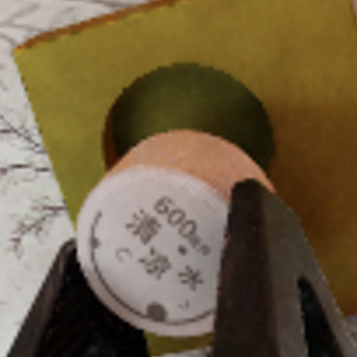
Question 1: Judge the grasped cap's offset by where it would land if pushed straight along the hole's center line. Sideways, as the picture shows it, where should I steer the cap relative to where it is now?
Further left
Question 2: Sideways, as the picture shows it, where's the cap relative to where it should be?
Too far right
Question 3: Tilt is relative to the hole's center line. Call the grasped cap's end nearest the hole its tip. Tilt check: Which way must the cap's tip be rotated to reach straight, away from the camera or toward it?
The tip must be rotated 5° away from the camera.
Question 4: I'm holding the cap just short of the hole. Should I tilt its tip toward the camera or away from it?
Away from the camera.
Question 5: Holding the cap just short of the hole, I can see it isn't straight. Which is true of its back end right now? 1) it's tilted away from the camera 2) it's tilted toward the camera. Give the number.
1
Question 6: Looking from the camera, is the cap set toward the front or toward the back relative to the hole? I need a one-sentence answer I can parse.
It is set toward the back.
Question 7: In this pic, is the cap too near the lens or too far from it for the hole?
Too far
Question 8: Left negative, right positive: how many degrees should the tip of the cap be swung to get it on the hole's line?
-12°
